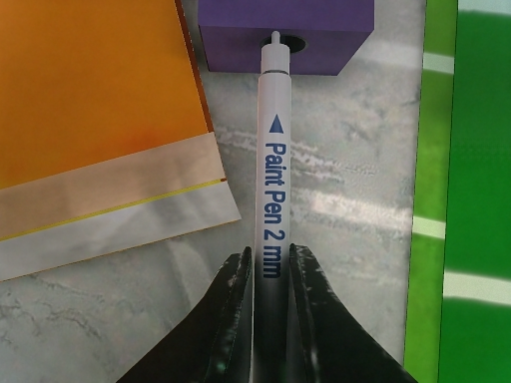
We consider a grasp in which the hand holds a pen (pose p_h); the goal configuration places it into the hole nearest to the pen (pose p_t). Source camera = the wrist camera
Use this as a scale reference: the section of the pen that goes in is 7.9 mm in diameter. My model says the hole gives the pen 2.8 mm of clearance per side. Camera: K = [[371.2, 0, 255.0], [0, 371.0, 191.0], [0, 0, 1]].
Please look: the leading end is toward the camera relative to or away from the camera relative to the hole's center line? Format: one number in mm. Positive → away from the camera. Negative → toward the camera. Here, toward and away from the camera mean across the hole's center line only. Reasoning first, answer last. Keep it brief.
Leading end at [275, 31], hole at [284, 45]
Gap along the axis ≈ 0.9 mm
Pushed straight in, it lands at [275, 28]
Its miss has a component of 17.2 px toward the camera
Scale that way ≈ 1.45 px/mm
Offset = 17.2 / 1.45 = 11.9 mm
So: -11.9
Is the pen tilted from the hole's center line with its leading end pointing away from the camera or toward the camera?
Away
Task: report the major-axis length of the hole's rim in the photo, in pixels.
43
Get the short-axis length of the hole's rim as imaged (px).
18
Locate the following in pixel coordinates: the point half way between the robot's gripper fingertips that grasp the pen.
[271, 298]
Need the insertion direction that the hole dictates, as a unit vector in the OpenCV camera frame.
[0.01, -1.00, 0.02]
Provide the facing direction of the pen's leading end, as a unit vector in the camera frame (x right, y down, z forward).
[0.02, -0.99, 0.10]
